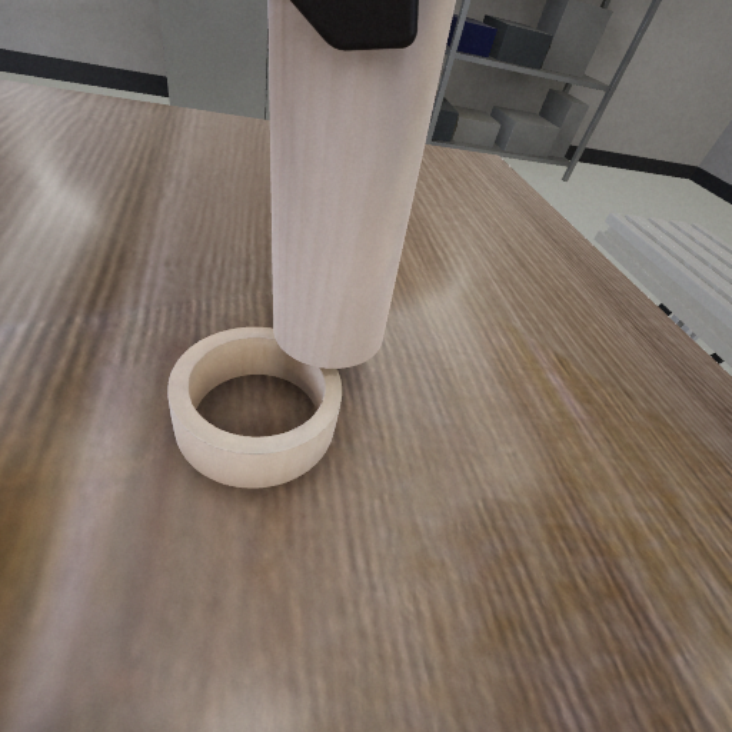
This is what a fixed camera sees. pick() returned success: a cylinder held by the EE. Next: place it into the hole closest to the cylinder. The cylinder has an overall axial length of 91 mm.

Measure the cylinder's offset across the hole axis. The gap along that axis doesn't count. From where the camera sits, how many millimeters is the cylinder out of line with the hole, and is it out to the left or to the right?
16.4 mm, to the right

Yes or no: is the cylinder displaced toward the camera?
No

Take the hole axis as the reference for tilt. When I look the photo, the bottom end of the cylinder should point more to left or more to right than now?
left

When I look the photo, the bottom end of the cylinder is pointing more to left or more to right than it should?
right
